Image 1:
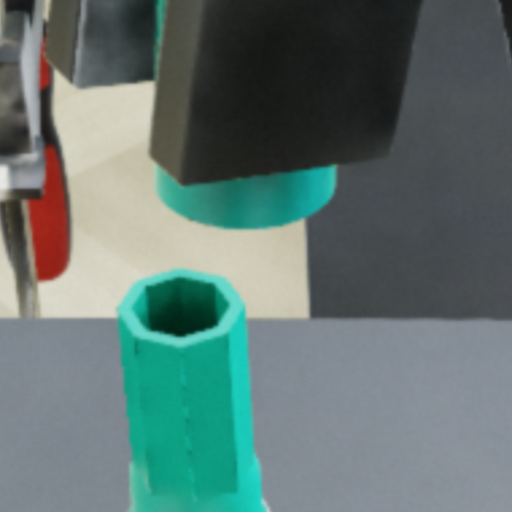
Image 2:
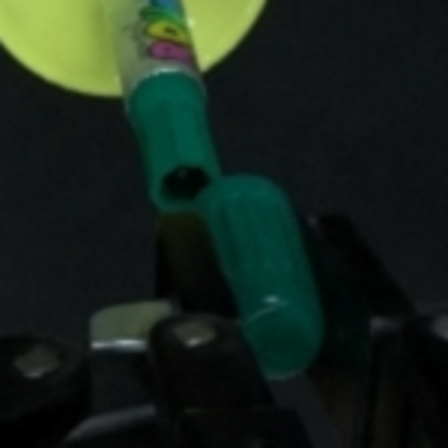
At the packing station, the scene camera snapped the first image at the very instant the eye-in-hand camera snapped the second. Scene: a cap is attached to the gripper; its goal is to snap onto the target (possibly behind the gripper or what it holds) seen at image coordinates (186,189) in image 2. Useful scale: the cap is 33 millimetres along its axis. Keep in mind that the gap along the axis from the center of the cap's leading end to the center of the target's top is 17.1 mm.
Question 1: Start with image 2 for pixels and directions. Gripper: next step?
Swing the cap's rear end 4 degrees away from the viewer, pivoting on its leading end. Shift the cap 6.9 mm to the left and 3.0 mm away from the viewer. Then guide it straight on.
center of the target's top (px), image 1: (180, 306)
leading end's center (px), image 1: (242, 182)
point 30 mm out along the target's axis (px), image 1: (159, 59)
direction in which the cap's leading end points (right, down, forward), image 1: [0.11, 0.86, 0.49]
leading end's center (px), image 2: (237, 221)
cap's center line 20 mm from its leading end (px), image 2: (258, 290)
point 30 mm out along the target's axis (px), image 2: (211, 294)
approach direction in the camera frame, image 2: [0.00, -0.53, 0.85]
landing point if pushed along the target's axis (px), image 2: (221, 165)
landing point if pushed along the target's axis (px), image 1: (250, 320)
